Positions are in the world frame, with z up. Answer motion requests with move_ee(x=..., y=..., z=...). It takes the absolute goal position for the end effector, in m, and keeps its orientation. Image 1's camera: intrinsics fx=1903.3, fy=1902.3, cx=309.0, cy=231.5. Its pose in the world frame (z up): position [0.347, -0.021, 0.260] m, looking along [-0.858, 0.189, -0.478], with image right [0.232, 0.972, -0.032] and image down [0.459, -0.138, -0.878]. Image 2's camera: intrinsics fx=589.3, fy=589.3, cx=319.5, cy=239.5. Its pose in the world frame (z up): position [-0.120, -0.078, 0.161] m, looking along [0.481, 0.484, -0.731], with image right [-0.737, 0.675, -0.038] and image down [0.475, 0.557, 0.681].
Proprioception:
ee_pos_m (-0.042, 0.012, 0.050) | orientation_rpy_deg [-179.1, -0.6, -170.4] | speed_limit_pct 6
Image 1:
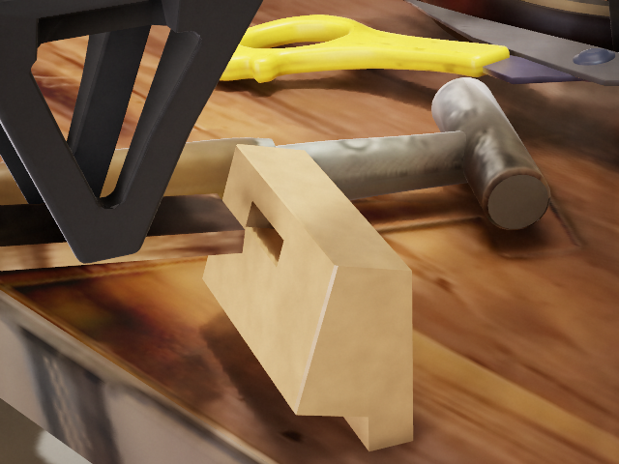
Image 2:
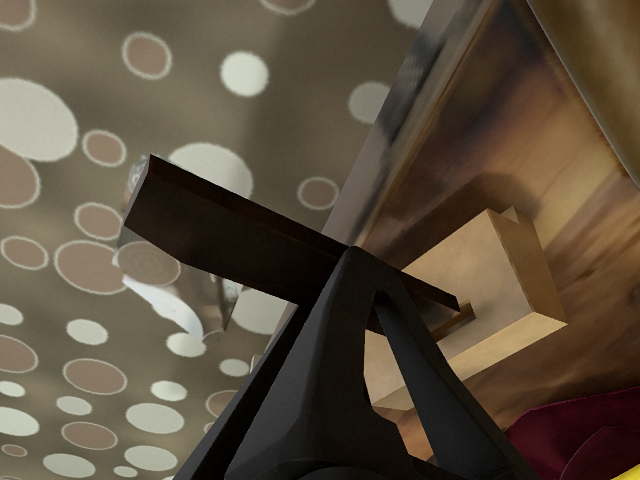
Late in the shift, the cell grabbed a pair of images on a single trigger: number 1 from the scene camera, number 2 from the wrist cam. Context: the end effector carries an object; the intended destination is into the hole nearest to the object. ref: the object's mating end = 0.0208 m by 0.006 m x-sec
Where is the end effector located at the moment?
(-0.042, 0.012, 0.050)

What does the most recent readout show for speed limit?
6%

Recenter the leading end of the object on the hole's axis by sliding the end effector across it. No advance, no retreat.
move_ee(x=-0.040, y=0.012, z=0.049)

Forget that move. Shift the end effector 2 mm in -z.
move_ee(x=-0.042, y=0.012, z=0.048)
